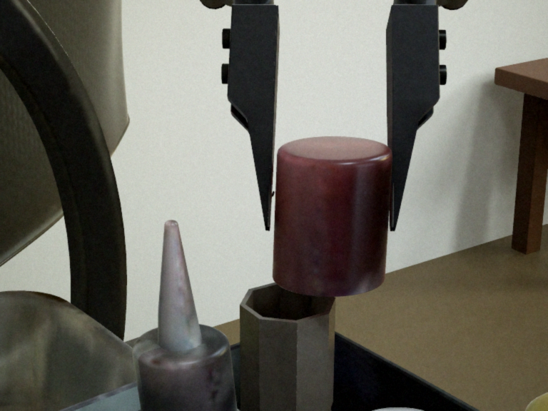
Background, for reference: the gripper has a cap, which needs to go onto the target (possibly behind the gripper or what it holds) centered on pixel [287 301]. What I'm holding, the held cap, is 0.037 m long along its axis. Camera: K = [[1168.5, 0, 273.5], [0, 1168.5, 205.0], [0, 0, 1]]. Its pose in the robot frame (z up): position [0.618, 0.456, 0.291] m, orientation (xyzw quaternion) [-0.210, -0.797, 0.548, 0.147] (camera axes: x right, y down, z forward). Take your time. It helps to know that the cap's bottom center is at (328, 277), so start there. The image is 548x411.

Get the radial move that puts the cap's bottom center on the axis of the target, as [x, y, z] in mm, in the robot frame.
[10.9, -3.4, 0.0]
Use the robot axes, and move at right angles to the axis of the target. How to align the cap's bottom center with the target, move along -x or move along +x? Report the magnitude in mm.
+x, 10.9 mm
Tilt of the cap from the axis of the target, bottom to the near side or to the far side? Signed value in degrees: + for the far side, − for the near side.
-5
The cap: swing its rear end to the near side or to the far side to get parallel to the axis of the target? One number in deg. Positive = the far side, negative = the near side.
-5
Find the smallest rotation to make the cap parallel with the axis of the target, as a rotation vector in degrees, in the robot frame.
[-4, 3, 0]
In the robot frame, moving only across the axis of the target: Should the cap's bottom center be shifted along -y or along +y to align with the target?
-y
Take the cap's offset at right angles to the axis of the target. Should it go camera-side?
Yes.
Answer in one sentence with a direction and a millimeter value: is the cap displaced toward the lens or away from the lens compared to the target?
It is displaced 2.8 mm away from the lens.
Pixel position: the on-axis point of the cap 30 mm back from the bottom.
(330, 171)
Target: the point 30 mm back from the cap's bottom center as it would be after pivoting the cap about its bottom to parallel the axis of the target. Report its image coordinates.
(331, 174)
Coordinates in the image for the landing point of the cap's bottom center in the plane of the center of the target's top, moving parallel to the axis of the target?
(328, 297)
